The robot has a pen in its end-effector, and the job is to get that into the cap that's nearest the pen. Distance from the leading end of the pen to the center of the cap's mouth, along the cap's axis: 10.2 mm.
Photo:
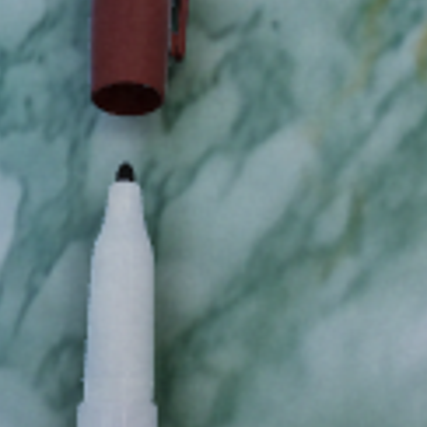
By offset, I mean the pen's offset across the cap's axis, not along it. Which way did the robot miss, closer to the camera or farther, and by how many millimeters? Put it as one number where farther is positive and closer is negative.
-2.1 mm

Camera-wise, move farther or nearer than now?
Farther
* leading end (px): [126, 162]
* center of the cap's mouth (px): [127, 100]
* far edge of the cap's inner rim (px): [127, 115]
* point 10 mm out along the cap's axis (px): [125, 167]
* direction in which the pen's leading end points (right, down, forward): [0.04, -0.98, 0.18]
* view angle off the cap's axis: 63 deg
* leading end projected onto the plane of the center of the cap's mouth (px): [128, 92]
